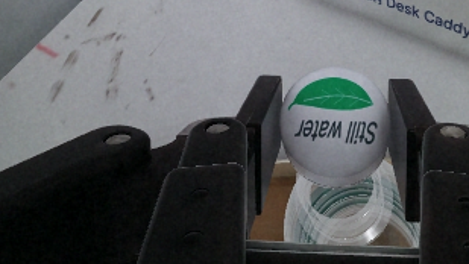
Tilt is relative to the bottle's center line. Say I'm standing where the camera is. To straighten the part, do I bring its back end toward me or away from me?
Away
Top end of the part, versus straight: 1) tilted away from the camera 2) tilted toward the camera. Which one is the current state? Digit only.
2
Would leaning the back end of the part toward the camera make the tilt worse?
Yes
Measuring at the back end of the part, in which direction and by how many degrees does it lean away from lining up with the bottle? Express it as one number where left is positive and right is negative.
-3.2°
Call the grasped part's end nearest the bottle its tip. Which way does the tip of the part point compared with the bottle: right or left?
Left
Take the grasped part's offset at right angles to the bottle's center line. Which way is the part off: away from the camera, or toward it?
away
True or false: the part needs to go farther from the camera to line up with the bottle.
False
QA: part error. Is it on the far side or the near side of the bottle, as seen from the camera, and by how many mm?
Far side, 12.2 mm
